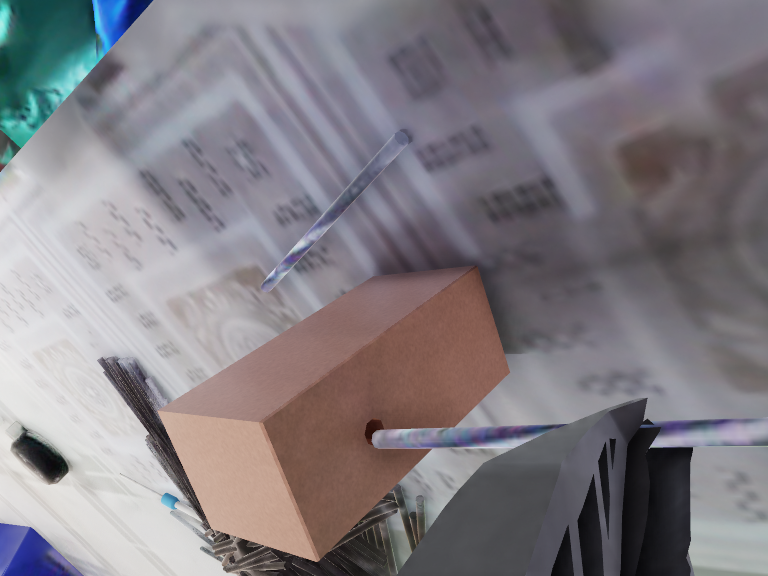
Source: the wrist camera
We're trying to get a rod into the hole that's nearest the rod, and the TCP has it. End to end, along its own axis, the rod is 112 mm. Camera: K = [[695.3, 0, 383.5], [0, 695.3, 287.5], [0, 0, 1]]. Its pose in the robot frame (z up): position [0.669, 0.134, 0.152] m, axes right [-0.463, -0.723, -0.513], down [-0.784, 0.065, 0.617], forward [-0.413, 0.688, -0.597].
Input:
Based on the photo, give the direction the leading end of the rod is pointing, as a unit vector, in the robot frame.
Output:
[-0.08, 1.00, 0.05]
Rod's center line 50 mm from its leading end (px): (548, 436)
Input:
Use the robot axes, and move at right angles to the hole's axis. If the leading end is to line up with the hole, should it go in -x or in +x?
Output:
+x
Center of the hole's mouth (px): (374, 431)
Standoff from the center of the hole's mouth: 2 mm
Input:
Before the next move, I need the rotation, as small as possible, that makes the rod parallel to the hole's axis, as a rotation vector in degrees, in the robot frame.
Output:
[-3, 0, -5]
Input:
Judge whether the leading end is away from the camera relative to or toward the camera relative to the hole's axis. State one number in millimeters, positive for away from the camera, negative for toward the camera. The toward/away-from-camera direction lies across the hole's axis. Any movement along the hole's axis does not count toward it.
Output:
0
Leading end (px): (378, 439)
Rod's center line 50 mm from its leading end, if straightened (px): (551, 460)
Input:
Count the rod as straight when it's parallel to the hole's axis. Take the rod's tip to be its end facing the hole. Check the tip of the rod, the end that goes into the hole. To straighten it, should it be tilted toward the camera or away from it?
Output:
Toward the camera
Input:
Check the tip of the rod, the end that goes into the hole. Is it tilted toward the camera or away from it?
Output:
Away from it
